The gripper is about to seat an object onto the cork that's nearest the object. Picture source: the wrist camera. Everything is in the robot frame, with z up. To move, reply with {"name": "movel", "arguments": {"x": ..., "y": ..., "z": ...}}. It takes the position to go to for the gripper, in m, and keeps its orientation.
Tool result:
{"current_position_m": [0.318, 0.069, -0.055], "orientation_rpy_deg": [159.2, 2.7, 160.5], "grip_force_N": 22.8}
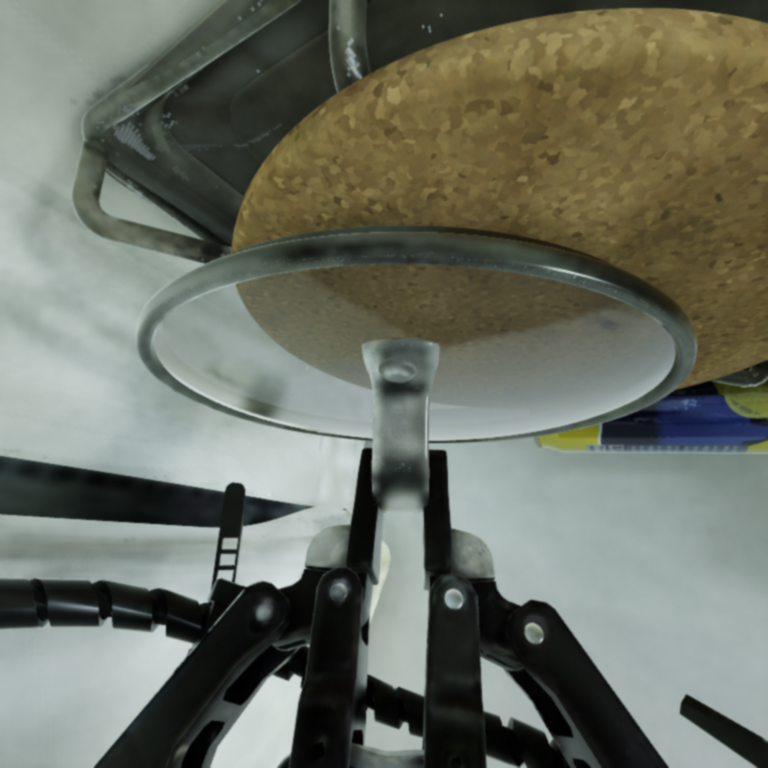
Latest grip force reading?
22.8 N
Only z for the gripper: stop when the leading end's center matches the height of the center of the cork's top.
{"name": "movel", "arguments": {"x": 0.318, "y": 0.069, "z": -0.068}}
